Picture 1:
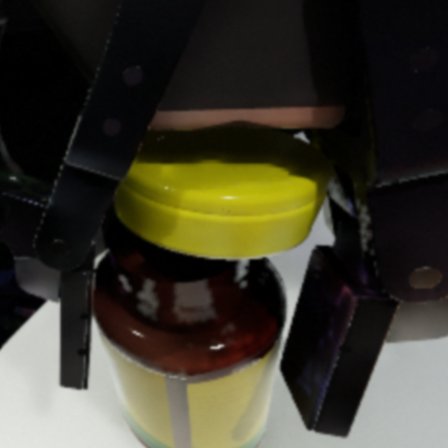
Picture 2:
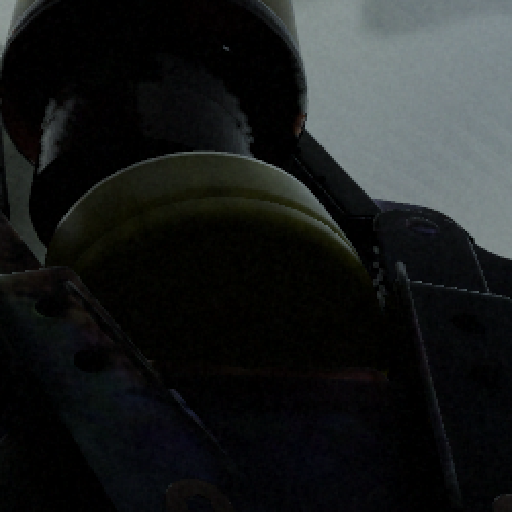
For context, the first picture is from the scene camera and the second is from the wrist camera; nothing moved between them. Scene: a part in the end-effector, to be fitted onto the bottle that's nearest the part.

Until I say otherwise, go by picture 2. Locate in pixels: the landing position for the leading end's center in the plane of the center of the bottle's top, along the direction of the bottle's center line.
(188, 230)
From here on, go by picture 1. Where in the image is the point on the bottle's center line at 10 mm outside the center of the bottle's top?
(171, 203)
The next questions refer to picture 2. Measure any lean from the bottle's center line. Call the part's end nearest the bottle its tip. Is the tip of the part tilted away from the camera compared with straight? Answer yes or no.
yes
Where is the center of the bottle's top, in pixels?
(140, 219)
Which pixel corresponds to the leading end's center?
(189, 276)
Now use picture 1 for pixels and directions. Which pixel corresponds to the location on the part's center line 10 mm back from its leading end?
(212, 169)
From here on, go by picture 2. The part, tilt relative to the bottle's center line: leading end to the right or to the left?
Left
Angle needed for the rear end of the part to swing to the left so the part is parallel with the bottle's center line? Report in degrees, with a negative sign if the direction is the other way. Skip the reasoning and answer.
12
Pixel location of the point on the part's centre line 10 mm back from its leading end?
(207, 328)
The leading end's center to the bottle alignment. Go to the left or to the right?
Left
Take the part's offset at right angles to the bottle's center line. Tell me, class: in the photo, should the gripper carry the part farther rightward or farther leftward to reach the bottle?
It should carry it farther leftward.
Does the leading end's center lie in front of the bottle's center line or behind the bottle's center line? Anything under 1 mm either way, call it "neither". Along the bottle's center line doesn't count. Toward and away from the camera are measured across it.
Behind
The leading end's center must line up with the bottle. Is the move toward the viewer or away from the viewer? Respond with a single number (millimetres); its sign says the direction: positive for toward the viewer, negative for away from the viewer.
1.6
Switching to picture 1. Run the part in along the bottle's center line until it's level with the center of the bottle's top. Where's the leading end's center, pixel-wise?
(205, 231)
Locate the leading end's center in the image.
(204, 208)
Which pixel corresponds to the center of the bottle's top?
(173, 231)
